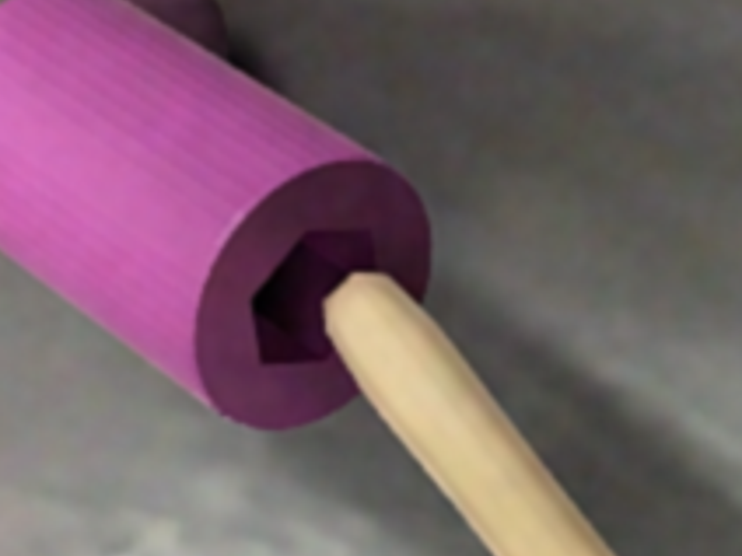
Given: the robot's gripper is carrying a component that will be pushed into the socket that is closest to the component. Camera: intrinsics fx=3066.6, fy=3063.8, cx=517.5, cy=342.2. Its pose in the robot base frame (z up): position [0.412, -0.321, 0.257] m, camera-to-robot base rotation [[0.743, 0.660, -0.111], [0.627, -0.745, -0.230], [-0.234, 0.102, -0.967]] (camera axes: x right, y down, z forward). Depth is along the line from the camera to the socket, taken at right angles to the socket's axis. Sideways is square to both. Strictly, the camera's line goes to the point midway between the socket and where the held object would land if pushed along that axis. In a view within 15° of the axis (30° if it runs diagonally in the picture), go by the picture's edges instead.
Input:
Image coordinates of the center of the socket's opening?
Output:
(316, 296)
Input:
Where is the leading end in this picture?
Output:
(349, 293)
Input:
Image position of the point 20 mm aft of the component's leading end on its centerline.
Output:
(480, 460)
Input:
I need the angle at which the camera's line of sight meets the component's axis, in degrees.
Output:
46.5 degrees
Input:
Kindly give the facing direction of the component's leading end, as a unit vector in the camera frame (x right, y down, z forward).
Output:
[-0.48, -0.58, 0.65]
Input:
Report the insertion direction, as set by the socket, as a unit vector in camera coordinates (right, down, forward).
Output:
[-0.64, -0.42, 0.64]
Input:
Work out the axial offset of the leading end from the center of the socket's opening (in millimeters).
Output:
1.5 mm
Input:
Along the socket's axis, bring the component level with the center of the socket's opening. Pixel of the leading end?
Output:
(336, 284)
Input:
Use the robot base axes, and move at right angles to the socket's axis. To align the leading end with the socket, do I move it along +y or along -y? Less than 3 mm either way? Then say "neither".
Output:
neither
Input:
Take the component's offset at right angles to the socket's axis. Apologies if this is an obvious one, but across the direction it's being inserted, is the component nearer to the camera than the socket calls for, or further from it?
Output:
further
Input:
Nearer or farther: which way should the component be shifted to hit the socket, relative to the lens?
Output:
Nearer
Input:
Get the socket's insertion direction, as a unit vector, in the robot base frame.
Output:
[-0.83, -0.24, -0.51]
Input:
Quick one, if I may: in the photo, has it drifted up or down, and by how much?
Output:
Up, 1.6 mm
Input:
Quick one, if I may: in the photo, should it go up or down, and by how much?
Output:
Down, 1.6 mm
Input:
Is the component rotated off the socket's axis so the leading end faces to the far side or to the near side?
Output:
Far side
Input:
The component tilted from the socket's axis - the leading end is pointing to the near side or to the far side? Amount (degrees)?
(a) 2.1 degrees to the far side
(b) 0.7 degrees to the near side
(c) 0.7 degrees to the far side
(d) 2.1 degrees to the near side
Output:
a
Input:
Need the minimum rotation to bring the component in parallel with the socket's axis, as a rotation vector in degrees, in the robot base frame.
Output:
[-7, 4, 10]
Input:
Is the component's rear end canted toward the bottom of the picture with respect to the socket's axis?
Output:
Yes
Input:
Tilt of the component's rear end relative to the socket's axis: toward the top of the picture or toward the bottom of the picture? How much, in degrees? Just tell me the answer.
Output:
Down, 13.0 degrees
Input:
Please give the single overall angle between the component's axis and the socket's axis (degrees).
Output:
13.1 degrees
